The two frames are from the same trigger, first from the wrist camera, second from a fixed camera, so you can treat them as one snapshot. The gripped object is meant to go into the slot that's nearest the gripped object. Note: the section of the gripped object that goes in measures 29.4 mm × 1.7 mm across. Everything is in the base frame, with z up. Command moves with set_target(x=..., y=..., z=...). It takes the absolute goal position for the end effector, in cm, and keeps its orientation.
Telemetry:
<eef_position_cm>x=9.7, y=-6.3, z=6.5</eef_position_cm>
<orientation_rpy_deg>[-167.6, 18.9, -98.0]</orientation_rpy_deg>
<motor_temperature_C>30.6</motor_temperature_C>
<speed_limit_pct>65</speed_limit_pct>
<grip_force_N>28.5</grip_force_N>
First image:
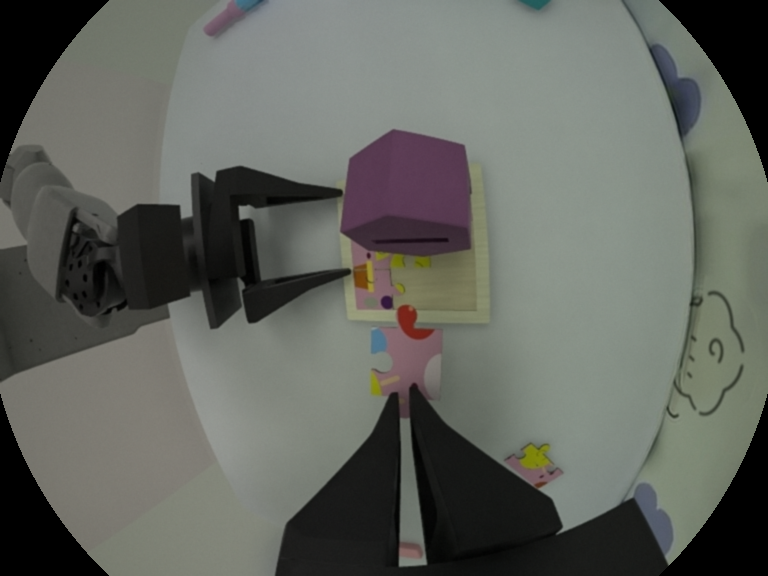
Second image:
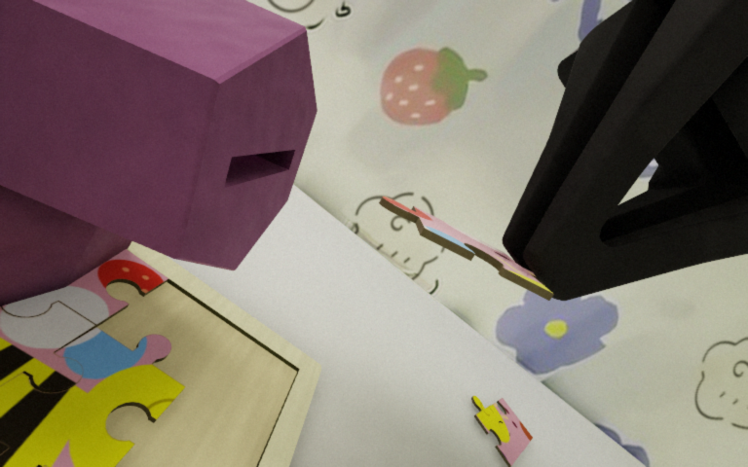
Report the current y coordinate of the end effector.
-6.3 cm
